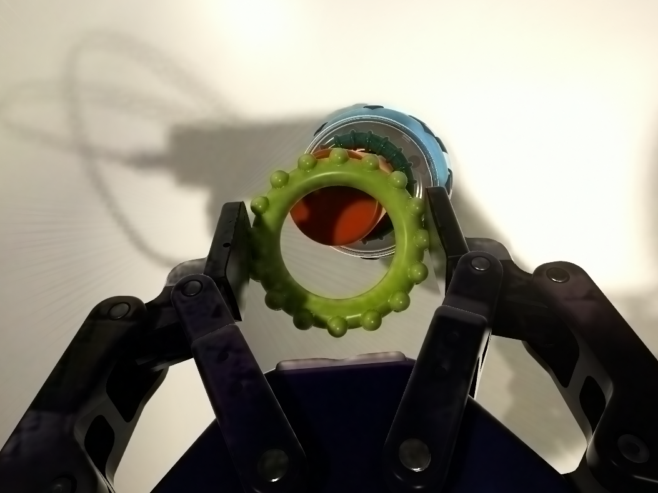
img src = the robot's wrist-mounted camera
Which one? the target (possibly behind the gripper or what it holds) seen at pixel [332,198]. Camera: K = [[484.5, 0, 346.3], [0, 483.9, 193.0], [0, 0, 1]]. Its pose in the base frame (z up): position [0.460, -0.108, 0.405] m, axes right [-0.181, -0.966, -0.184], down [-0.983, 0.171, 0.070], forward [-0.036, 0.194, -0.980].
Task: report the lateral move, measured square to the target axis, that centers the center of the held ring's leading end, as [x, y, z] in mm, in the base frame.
[16.7, 2.0, 0.0]
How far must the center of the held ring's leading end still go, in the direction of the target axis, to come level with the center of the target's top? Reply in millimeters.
Unclear from nearly end-on: probably 10 to 31 mm. A look from the side would help.
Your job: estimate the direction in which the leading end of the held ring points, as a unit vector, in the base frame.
[-0.28, 0.22, -0.93]
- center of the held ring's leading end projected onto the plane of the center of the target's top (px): (345, 237)
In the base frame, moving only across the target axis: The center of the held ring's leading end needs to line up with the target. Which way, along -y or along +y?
+y
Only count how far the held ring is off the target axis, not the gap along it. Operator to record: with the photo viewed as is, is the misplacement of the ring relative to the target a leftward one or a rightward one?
Rightward
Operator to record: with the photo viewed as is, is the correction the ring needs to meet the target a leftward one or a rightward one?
Leftward
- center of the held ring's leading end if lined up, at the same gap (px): (325, 200)
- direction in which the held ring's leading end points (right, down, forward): [0.01, 0.24, 0.97]
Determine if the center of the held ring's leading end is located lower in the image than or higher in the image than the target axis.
lower
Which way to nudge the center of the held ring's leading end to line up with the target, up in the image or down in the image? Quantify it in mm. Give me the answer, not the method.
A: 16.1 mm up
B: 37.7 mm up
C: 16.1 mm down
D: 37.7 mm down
A
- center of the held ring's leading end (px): (338, 243)
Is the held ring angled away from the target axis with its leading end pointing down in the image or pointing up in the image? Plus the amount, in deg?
down, 18°
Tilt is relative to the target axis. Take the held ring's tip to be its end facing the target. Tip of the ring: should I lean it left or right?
Right.
